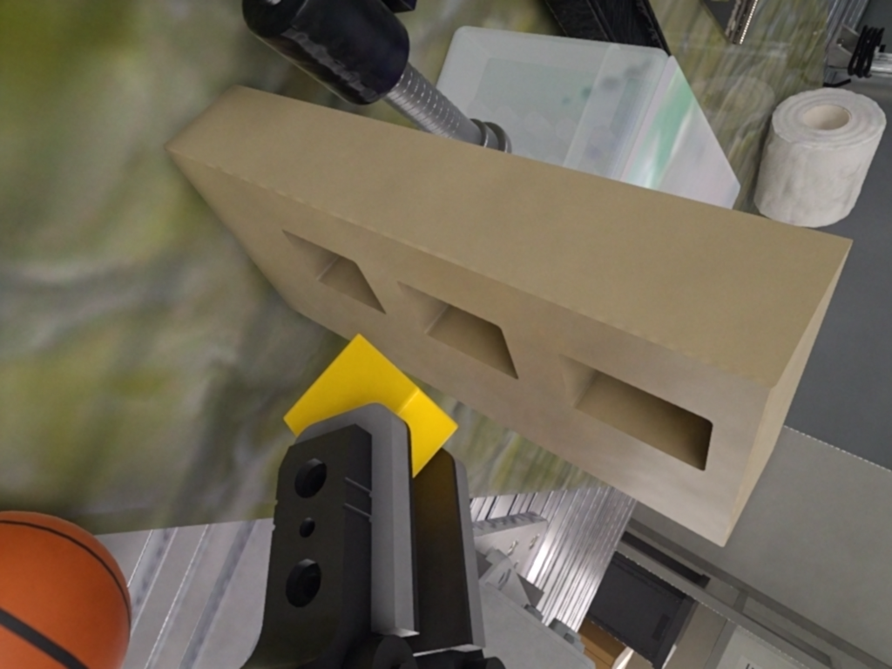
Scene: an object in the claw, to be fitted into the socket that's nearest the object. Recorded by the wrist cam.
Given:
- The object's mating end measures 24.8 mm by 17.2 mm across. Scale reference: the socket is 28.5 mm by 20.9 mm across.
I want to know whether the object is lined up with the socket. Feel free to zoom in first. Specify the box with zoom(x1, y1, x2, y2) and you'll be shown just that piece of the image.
zoom(310, 210, 560, 460)
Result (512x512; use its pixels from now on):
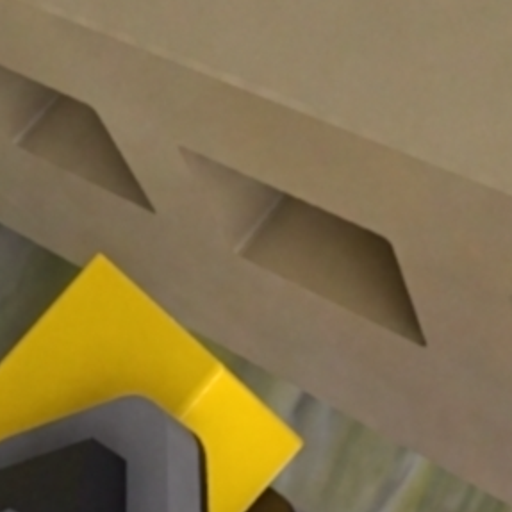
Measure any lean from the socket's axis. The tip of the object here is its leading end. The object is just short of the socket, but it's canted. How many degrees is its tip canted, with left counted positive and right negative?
-4°
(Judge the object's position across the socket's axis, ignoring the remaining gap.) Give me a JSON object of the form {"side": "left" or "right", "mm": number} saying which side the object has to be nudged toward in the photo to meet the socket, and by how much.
{"side": "right", "mm": 2.0}
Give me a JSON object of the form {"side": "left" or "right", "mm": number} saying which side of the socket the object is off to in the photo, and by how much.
{"side": "left", "mm": 2.0}
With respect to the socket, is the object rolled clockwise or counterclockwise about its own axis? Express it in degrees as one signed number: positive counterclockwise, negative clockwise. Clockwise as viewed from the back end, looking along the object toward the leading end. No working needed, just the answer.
+9
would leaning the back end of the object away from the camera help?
no
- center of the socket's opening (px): (302, 246)
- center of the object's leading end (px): (199, 345)
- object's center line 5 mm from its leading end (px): (166, 381)
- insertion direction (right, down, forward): [0.59, -0.74, 0.33]
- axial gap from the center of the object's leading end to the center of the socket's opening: 15.7 mm
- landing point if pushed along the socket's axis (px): (289, 233)
